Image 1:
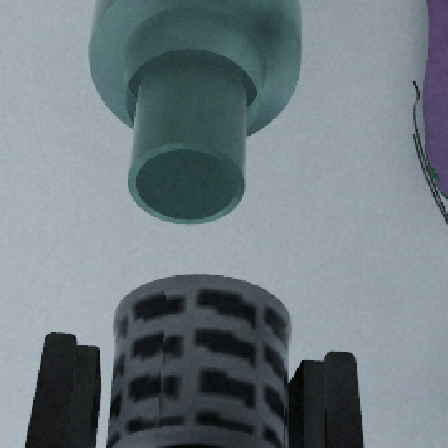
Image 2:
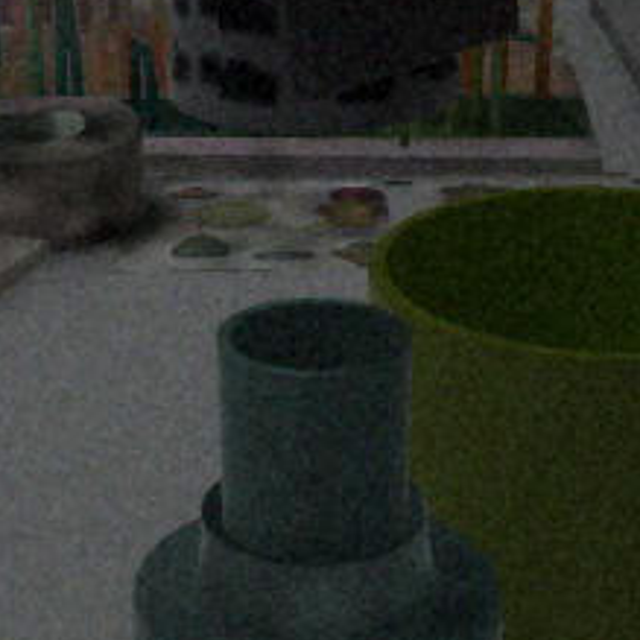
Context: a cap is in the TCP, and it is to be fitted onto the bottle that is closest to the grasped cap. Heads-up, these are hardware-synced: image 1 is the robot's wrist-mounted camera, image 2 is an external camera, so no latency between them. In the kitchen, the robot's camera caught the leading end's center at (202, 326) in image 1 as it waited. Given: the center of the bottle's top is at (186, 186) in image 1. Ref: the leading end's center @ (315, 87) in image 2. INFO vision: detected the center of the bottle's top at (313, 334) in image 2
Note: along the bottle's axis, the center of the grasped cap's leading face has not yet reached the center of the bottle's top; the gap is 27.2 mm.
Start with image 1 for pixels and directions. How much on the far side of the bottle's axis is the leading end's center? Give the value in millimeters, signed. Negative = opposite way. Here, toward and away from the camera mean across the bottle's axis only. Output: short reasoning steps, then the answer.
Image 1: leading end at (202, 326), bottle at (186, 186)
Image 2: leading end at (315, 87), bottle at (313, 334)
Let g be the gap along the axis, d the offset away from image 1's camera, and s the offset to the right in image 1
s ≈ 3.9 mm
In image 1 it looks 21.0 mm out along the axis: 0.73 g + 0.68 d - 0.01 s = 21.0
In image 2 it looks 23.2 mm out along the axis: 0.91 g - 0.18 d - 0.36 s = 23.2
Solving: g = 27.3 mm, d = 1.6 mm
=> 1.6
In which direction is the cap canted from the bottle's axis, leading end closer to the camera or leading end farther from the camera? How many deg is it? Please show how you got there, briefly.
If it were straight, the cap would be seen about 57° from end-on
It's seen about 58° from end-on
Its tail end leans 58 - 57 = 1° farther from the camera, so its leading end points closer to the camera
=> 1° closer
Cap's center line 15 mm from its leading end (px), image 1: (198, 413)
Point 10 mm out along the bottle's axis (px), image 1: (183, 231)
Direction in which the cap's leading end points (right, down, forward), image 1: [0.05, -0.85, 0.52]
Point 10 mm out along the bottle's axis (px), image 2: (312, 243)
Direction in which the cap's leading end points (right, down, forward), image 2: [0.04, 0.89, 0.46]
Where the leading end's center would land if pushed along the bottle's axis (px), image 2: (316, 351)
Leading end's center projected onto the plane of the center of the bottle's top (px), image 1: (208, 194)
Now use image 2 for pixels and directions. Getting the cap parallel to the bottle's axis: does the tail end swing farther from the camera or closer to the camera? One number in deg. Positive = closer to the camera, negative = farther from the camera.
-1
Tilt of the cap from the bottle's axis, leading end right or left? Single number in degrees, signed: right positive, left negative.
1
